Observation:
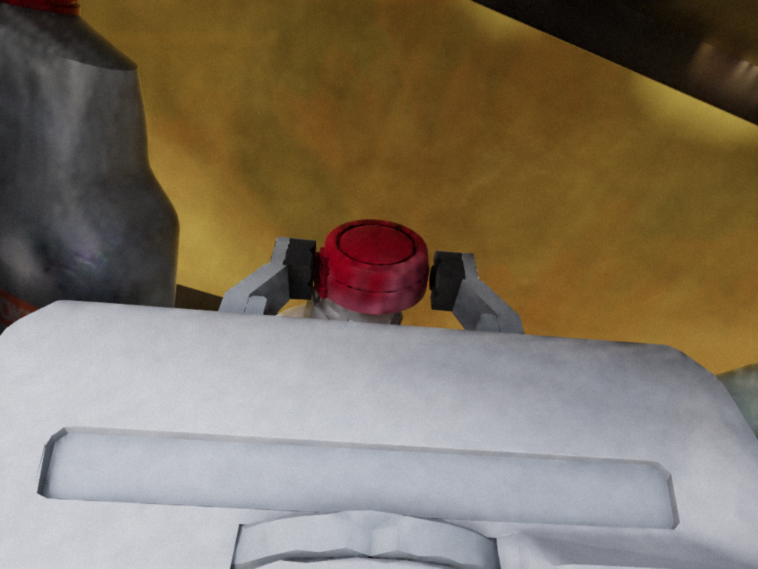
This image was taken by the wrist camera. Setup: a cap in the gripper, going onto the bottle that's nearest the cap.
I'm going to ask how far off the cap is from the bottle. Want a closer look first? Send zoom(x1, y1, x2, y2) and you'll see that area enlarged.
zoom(260, 170, 430, 340)
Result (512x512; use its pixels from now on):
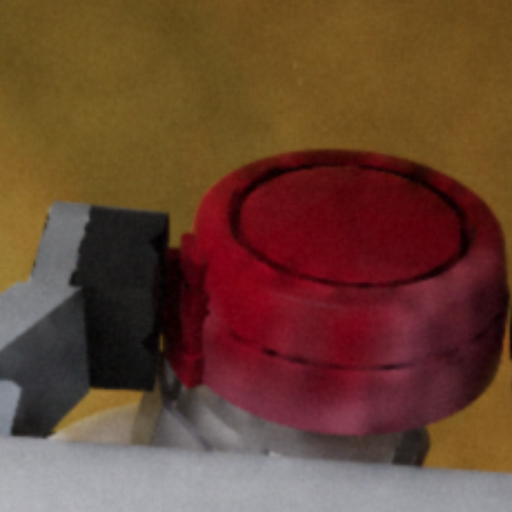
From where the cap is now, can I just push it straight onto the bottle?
Not yet. Tilt the cap's tail end 14° to the right and 7° further from the camera, pivoting on its leading end. Move the cap 1.4 mm to the left and 2.0 mm nearer to the camera. Then slide it straight on.
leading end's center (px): (332, 335)
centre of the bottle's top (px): (299, 392)
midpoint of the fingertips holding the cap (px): (345, 257)
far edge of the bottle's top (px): (320, 339)
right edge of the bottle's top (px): (404, 434)
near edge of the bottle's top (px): (274, 453)
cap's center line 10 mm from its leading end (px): (338, 274)
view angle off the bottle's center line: 58°
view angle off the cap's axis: 55°
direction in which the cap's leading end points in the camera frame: [-0.08, 0.81, 0.58]
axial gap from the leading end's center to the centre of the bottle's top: 9.2 mm
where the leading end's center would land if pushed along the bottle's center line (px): (311, 389)
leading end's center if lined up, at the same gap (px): (320, 338)
